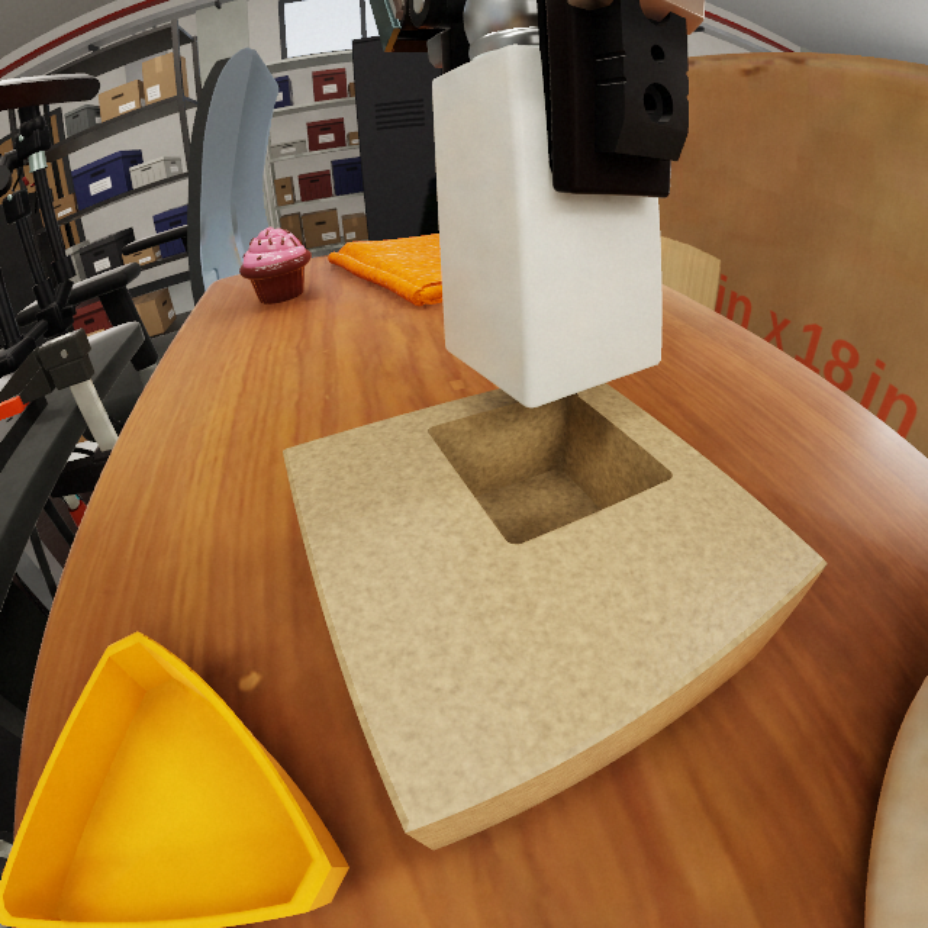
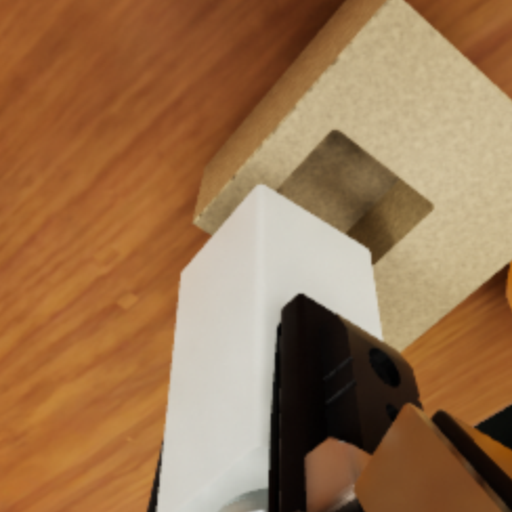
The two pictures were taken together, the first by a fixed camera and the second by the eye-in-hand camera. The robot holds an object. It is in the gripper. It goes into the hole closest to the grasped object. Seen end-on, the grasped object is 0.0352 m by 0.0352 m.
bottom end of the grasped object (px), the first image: [550, 355]
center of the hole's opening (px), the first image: [546, 451]
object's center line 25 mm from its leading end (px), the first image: [546, 242]
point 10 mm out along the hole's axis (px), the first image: [550, 408]
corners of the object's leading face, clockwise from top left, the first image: [443, 350], [563, 318], [663, 364], [528, 412]
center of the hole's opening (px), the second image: [339, 216]
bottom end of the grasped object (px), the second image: [274, 261]
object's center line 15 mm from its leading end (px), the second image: [275, 304]
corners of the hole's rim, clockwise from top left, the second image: [334, 126], [436, 206], [344, 292], [243, 225]
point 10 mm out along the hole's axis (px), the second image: [344, 237]
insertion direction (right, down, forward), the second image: [-0.03, -0.43, 0.90]
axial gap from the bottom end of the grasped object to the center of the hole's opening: 12.1 mm
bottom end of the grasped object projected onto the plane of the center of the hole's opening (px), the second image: [274, 234]
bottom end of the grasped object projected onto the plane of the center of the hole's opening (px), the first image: [546, 402]

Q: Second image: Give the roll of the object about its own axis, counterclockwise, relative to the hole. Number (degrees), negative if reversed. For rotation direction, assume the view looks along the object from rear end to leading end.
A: 2

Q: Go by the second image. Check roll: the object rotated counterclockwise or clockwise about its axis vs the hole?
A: counterclockwise

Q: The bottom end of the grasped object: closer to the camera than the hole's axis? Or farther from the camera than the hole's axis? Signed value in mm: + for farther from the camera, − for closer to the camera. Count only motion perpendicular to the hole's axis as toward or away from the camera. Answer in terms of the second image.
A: 3.2

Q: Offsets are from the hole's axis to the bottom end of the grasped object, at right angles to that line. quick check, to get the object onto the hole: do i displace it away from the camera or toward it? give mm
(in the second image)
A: toward the camera, 3.2 mm

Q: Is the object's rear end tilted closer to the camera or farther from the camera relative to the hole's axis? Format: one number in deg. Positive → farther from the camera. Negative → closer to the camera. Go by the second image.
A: 4

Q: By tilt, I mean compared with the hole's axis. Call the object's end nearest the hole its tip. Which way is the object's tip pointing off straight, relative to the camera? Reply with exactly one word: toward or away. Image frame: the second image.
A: toward

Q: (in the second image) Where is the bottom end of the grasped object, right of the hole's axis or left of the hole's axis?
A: left

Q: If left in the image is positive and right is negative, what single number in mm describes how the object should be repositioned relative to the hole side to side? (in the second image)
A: -18.4 mm

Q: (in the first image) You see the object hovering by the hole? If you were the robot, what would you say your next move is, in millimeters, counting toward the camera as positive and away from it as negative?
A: +18.7 mm

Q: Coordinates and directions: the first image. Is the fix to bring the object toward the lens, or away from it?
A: Toward the lens, 18.7 mm.

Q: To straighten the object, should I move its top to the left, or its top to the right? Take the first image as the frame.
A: Top to the right

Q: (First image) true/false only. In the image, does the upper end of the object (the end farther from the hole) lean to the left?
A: true
